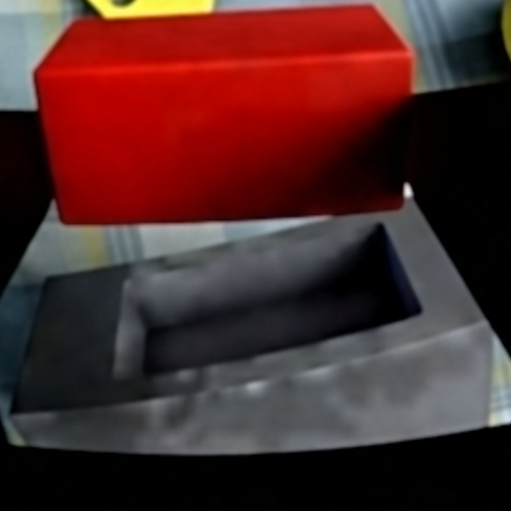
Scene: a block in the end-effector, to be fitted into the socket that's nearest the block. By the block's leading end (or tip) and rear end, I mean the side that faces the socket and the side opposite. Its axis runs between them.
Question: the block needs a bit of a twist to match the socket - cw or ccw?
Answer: ccw
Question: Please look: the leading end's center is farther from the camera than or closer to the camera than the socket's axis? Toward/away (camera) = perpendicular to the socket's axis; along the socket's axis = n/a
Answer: closer
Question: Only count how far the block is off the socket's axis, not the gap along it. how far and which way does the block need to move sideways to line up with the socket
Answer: 1.0 mm left
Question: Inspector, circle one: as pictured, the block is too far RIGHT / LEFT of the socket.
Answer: Right
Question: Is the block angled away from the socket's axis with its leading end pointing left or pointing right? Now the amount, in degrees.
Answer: left, 10 deg
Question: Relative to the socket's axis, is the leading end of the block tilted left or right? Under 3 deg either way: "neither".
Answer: left
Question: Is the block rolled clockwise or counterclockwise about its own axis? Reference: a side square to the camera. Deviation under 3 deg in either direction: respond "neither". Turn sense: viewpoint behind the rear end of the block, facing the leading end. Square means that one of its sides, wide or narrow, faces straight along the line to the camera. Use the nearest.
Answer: neither
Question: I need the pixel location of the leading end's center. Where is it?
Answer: [230, 182]
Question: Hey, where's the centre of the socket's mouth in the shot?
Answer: [259, 299]
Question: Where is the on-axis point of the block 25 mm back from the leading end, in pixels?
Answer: [223, 56]
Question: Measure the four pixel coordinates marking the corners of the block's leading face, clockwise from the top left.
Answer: [89, 151], [372, 137], [405, 213], [58, 228]
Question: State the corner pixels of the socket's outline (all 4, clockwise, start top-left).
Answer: [124, 280], [382, 221], [424, 313], [112, 381]
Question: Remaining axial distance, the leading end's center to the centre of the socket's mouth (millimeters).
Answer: 34.1 mm
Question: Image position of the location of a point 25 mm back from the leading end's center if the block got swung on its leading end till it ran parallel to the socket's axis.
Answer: [197, 60]
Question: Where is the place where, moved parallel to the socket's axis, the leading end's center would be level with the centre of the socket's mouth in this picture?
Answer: [267, 310]
